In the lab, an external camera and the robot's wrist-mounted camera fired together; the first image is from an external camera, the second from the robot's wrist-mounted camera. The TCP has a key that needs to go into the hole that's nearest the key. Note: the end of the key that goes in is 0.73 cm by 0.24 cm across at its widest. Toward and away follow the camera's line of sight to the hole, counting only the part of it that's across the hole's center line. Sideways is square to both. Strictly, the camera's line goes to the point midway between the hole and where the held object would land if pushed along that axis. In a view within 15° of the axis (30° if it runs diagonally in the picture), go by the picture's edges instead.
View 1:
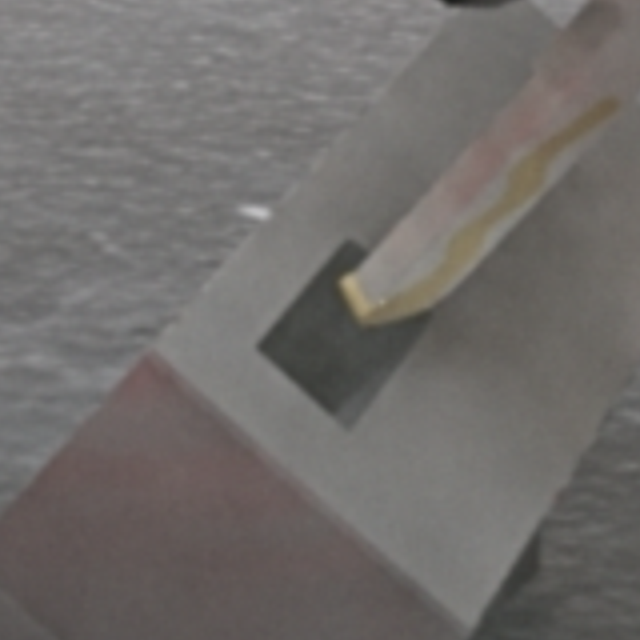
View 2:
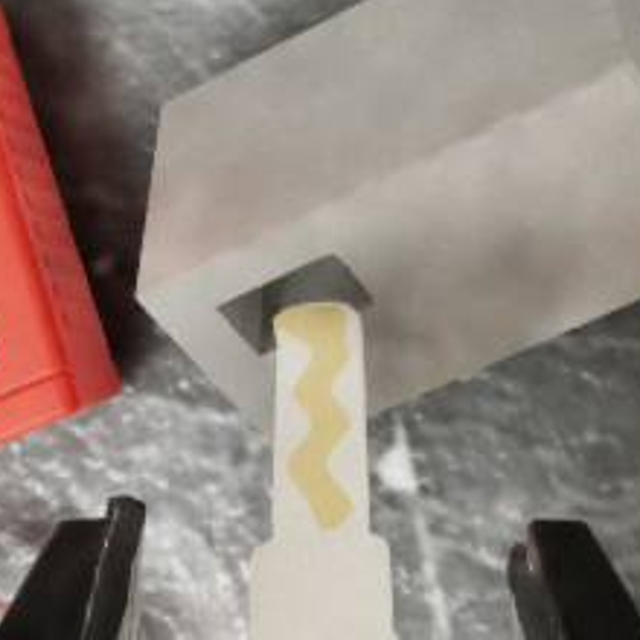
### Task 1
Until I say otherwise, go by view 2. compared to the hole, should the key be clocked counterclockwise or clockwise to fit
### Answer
counterclockwise
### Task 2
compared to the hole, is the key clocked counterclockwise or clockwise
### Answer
clockwise
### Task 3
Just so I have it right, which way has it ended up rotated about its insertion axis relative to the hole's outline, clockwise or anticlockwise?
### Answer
Clockwise
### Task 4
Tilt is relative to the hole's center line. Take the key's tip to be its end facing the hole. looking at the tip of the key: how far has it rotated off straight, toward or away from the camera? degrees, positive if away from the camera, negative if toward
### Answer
+2°
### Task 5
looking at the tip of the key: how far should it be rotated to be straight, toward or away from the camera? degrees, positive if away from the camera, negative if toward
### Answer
-2°
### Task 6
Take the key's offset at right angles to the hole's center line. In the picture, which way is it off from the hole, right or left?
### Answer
right
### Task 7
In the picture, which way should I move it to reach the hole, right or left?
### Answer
left
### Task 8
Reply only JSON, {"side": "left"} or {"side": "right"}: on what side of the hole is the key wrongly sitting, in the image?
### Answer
{"side": "right"}
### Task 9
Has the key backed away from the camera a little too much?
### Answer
No
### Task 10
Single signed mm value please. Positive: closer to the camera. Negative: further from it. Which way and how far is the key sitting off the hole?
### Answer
1
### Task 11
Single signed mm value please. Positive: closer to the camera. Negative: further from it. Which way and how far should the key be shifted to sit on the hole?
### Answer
-1
